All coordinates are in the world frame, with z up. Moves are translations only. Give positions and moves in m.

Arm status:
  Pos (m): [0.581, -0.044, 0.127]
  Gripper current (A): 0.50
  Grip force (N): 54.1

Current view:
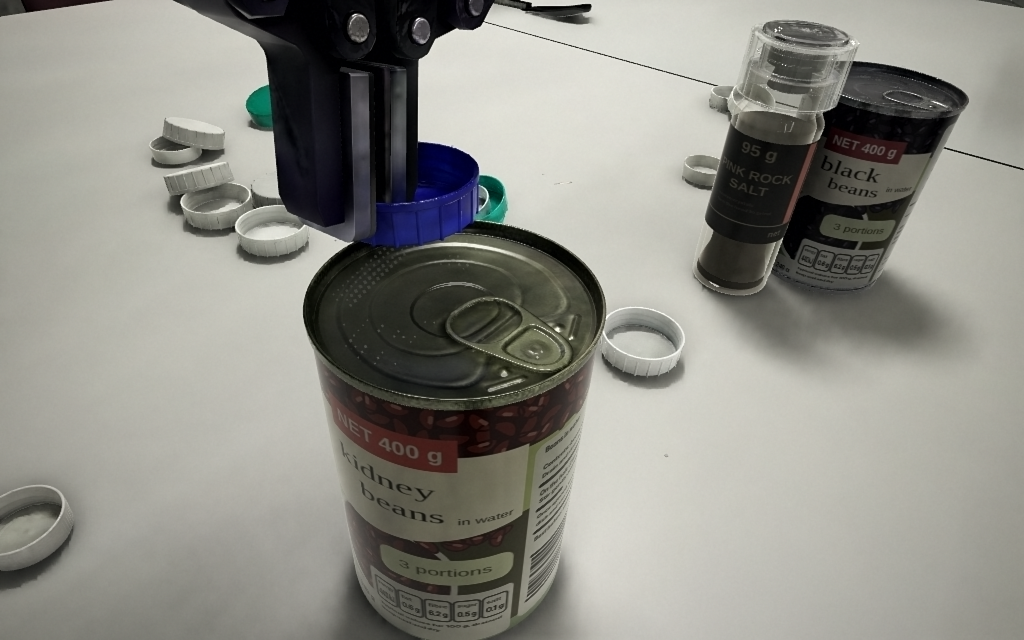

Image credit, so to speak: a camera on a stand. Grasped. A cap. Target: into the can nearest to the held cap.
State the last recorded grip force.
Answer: 54.1 N

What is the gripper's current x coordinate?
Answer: 0.581 m

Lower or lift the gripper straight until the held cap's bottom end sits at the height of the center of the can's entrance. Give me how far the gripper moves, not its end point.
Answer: [0.000, 0.000, -0.011]
